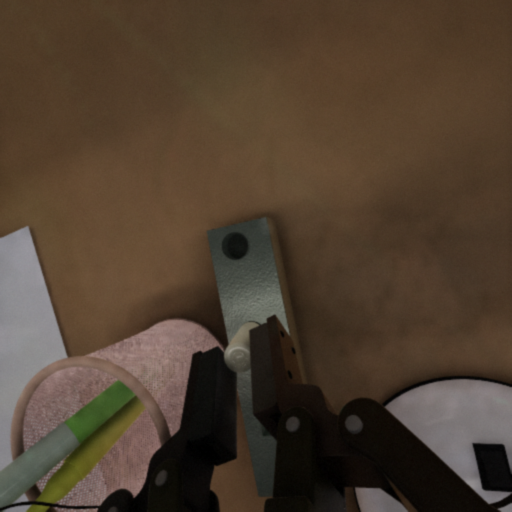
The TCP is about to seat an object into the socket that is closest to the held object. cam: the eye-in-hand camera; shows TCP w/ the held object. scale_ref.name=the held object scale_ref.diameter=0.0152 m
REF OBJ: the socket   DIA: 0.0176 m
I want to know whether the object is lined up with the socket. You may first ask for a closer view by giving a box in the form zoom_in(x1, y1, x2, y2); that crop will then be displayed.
zoom_in(190, 280, 290, 380)
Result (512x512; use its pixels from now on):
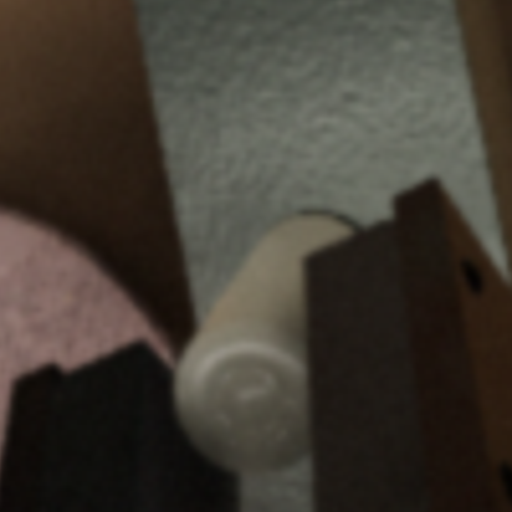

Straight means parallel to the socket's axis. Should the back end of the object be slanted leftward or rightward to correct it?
It should be slanted leftward.
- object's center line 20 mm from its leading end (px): (284, 333)

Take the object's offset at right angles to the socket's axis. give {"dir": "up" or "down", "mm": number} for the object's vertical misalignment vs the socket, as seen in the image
{"dir": "up", "mm": 3.0}
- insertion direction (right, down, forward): [0.22, -0.02, 0.97]
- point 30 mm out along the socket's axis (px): (252, 359)
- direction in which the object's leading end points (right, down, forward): [0.14, -0.04, 0.99]
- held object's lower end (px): (314, 277)

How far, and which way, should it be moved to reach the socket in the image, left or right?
1.4 mm left

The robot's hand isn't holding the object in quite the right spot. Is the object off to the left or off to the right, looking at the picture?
It's off to the right.
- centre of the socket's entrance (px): (320, 281)
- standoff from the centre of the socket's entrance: 8.8 mm

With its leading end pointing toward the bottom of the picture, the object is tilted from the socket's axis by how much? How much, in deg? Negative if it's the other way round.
-1
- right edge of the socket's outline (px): (390, 286)
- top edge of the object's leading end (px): (314, 213)
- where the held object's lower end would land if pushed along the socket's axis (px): (331, 258)
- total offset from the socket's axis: 3.3 mm
